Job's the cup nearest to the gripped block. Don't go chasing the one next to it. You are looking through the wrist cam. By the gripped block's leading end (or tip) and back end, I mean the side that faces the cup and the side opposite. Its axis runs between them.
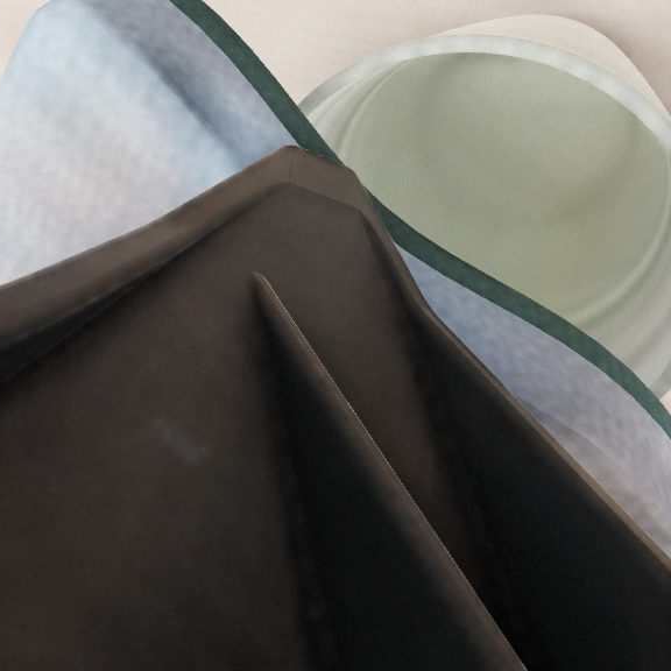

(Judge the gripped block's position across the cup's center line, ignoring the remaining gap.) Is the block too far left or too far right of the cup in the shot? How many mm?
Left, 16.3 mm
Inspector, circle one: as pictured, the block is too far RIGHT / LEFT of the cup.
Left
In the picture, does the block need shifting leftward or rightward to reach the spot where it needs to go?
It needs shifting rightward.
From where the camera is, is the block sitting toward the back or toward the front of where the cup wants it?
back
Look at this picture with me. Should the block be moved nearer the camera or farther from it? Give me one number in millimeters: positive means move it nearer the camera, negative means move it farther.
+16.9 mm
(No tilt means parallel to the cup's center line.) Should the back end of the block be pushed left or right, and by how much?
Left, 2°
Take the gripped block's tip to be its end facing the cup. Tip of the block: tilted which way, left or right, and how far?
2° to the left
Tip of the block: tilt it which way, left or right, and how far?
2° to the right
